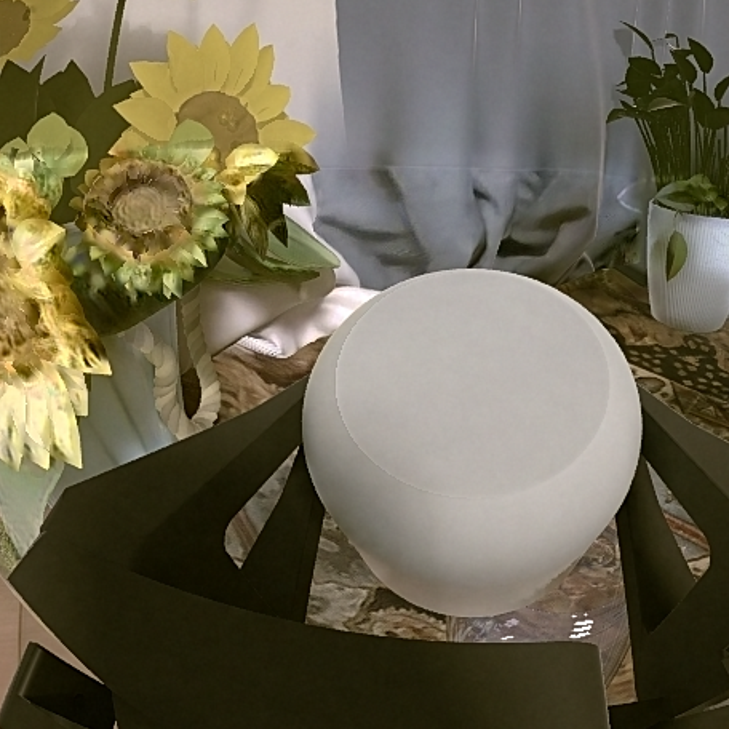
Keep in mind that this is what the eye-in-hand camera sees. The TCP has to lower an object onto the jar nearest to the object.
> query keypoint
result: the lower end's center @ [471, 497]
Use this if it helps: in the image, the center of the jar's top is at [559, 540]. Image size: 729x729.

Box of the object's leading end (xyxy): [349, 395, 593, 617]
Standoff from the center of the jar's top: 18.0 mm
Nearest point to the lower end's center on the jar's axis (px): [568, 502]
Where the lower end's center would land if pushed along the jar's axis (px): [469, 536]
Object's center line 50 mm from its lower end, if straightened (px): [476, 345]

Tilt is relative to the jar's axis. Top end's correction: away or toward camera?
away

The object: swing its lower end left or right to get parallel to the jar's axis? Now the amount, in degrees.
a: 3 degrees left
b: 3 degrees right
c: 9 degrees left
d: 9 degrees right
b

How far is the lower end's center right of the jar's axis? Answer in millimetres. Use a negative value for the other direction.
-27.6

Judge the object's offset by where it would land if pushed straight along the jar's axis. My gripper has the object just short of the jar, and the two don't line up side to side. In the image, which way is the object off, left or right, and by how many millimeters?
Left, 27.6 mm
